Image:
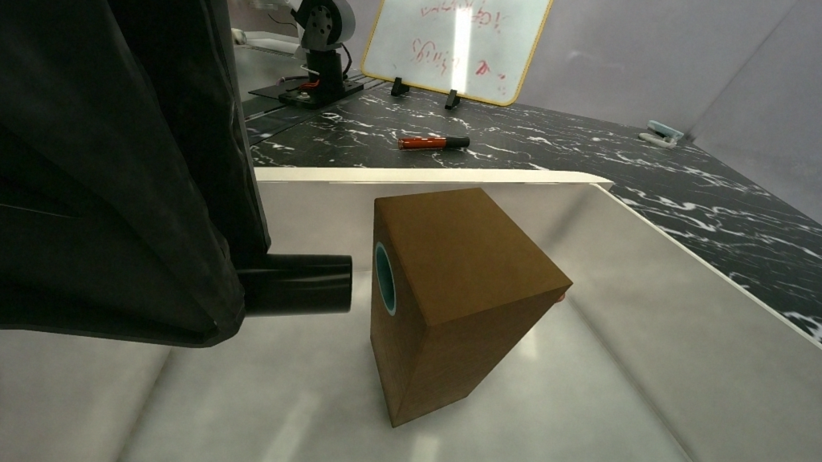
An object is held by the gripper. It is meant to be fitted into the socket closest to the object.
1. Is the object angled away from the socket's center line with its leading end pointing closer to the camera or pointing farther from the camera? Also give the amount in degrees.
2 degrees closer
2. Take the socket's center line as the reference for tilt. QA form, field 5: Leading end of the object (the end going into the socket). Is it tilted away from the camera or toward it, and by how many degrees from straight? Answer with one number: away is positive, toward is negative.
-2°
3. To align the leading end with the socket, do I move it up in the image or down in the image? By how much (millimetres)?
0.5 mm down
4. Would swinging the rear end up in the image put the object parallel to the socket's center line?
no
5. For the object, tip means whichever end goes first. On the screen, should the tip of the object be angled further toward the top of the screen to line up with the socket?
Yes
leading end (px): (351, 283)
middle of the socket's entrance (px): (384, 278)
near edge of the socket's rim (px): (391, 276)
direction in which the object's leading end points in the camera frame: [0.96, 0.04, 0.27]
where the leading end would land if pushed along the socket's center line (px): (386, 275)
